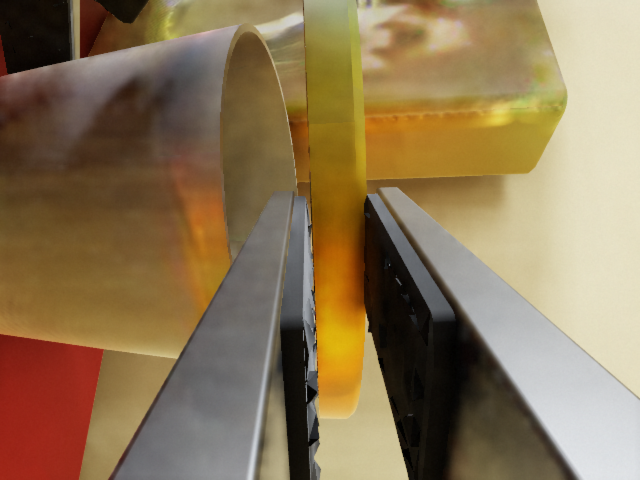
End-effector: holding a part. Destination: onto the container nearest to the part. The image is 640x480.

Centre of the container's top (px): [274, 214]
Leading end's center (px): [311, 214]
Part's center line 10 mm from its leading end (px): [341, 213]
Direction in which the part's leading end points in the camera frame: [-1.00, 0.04, -0.02]

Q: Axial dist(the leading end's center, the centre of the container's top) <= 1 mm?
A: No
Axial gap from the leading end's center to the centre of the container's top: 1.86 cm
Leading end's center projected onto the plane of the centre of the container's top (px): [255, 215]

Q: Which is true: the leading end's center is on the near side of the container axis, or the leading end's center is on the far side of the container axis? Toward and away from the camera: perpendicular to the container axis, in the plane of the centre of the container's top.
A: Near side

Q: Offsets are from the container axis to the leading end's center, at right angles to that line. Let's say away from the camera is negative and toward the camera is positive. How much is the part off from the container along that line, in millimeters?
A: +26.3 mm

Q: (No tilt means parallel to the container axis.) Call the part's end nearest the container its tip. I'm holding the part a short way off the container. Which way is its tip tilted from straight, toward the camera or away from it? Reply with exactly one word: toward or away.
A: toward

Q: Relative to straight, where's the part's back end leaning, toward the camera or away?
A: It's leaning away from the camera.

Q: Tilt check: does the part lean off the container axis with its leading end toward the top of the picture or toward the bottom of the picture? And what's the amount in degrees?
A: 1° down

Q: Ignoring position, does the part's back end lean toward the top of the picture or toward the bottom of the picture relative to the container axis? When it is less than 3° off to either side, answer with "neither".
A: neither
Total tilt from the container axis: 9°
